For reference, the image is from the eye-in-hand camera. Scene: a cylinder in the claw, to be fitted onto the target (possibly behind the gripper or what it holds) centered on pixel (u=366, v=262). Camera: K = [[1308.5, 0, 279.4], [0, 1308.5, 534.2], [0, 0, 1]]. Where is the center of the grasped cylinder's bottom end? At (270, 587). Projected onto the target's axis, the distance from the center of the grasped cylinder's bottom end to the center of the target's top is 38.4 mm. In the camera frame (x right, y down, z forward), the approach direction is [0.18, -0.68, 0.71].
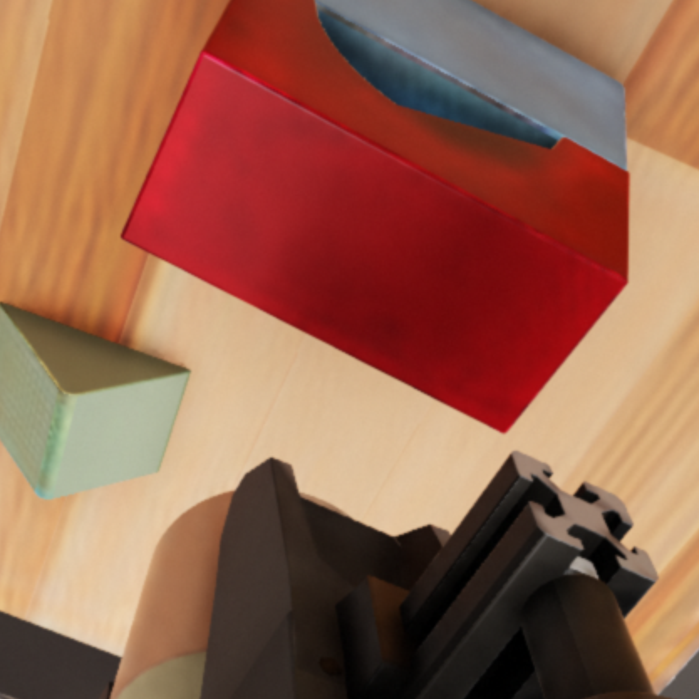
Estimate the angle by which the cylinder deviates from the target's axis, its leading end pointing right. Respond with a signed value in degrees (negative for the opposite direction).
-3
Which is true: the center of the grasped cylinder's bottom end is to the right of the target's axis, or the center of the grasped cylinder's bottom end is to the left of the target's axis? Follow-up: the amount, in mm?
left, 1.5 mm
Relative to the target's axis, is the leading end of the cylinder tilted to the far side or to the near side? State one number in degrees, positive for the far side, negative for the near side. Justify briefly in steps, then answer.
Leading end at (270, 587)
10 mm back along its center line: (261, 640)
If it were straight, that would be at (254, 648)
The difference has a component of 8.8 px to the near side
At about 5.69 px/mm, that's 8.8 / 5.69 = 1.5 mm
Its back end leans asin(1.5 / 10) = 9° that way, so its leading end points to the far side
Answer: 9
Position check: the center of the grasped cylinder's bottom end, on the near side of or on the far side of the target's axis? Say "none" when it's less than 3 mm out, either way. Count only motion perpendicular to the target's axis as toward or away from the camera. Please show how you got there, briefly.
Leading end at (270, 587), target at (366, 262)
Gap along the axis ≈ 38.4 mm
Pushed straight on, it lands at (321, 394)
Its miss has a component of 138.4 px to the far side
Scale that way ≈ 6.11 px/mm
Offset = 138.4 / 6.11 = 22.7 mm
Answer: far side
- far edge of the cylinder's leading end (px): (249, 675)
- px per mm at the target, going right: 7.8
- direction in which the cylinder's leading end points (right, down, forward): [0.10, -0.58, 0.81]
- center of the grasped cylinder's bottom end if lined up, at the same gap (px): (319, 451)
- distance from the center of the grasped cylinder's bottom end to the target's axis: 22.7 mm
